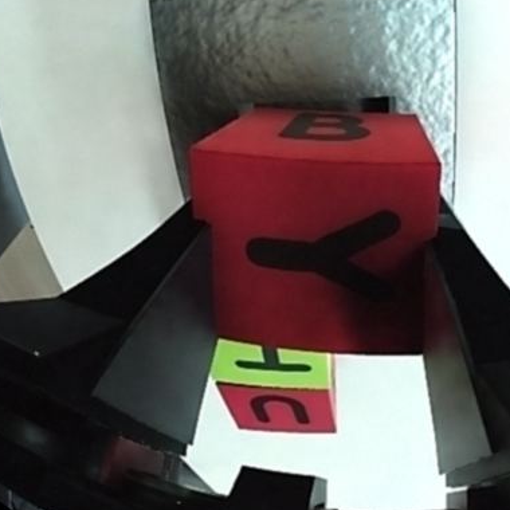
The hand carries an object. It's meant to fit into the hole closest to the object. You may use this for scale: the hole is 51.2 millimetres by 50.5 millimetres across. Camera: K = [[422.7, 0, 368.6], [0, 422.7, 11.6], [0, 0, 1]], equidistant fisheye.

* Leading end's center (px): x=334, y=186
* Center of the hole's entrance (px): x=322, y=170
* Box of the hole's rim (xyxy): [237, 95, 399, 230]
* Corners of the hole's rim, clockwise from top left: x=237, y=103, x=395, y=95, x=399, y=223, x=259, y=230
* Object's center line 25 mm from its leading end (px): x=325, y=219
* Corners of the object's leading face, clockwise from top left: x=256, y=106, x=417, y=113, x=409, y=255, x=260, y=246
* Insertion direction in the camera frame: [-0.07, -0.13, 0.99]
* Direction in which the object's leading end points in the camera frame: [0.01, 0.05, 1.00]
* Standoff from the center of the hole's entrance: 9 mm
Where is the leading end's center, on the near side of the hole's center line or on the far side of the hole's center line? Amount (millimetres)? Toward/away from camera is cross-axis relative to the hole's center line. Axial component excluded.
1 mm to the far side
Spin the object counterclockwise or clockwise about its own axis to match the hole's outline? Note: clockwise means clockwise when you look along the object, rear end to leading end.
Counterclockwise
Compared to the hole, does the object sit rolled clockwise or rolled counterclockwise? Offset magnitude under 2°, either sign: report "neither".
Clockwise
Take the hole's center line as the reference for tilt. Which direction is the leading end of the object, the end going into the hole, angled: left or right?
right
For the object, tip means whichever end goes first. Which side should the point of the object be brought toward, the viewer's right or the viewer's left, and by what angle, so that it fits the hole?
The viewer's left, 5°
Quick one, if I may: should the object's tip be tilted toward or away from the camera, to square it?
Toward
